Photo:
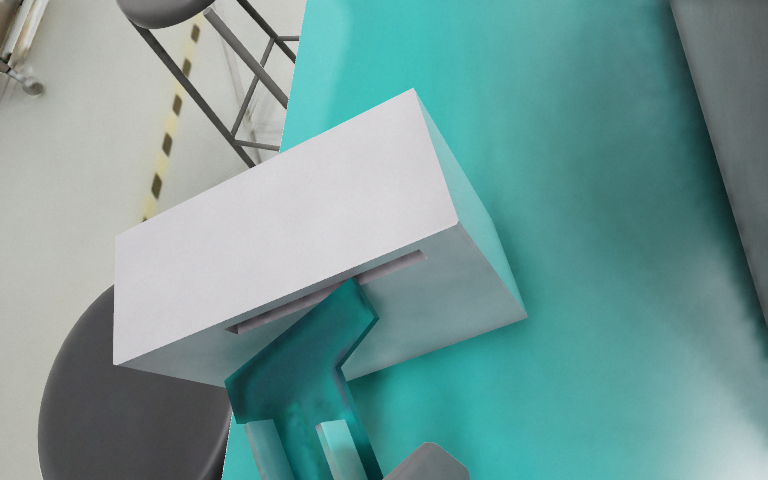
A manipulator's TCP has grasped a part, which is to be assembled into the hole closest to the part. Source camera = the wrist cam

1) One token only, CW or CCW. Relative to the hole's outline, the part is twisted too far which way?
CCW
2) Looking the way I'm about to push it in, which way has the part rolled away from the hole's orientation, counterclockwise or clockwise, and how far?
Counterclockwise, 15°.
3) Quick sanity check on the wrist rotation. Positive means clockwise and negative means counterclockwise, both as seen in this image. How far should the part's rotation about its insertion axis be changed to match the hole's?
15°
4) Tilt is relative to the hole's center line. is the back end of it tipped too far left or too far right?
right
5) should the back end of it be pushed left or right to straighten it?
left
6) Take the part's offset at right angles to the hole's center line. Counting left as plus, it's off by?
9.8 mm
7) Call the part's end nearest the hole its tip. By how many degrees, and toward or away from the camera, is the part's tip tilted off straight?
3 degrees, away from the camera.
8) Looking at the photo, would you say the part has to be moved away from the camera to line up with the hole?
No
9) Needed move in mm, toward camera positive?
8.8 mm
